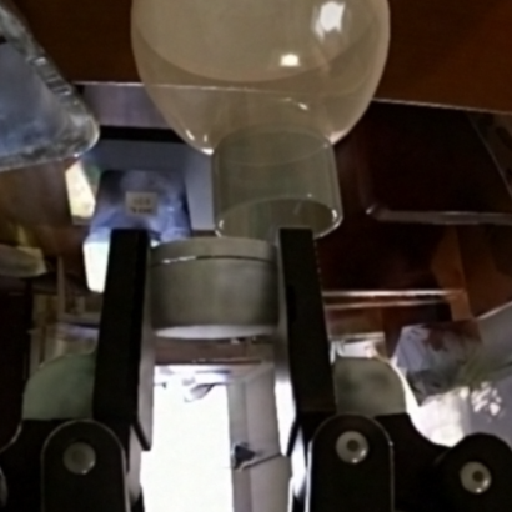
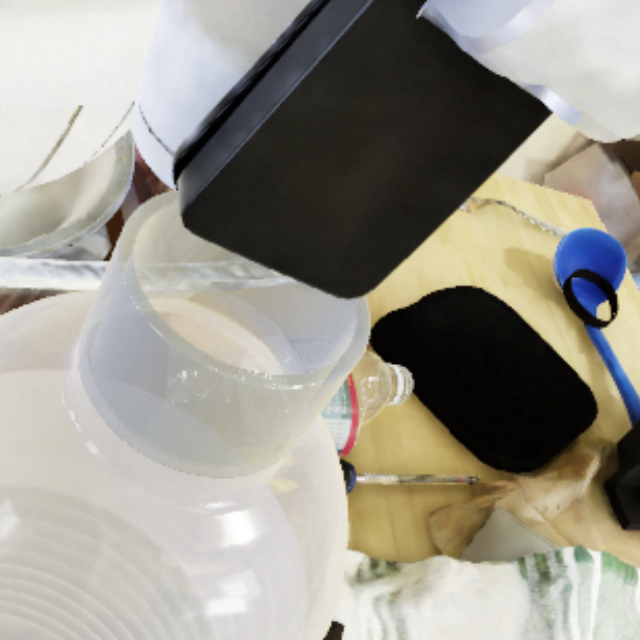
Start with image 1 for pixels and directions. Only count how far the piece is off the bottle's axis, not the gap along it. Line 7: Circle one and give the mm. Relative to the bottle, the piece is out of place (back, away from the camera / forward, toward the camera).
Forward, toward the camera, 1 mm
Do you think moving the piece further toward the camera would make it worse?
Yes
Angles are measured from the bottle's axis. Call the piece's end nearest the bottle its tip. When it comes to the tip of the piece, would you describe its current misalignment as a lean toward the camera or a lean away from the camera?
Toward
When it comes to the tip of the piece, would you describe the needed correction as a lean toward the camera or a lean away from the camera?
Away
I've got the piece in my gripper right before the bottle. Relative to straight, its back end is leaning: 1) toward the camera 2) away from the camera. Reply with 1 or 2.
2
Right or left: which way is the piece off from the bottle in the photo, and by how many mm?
Left, 13 mm
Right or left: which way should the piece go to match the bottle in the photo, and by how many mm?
Right, 13 mm
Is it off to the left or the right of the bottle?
left
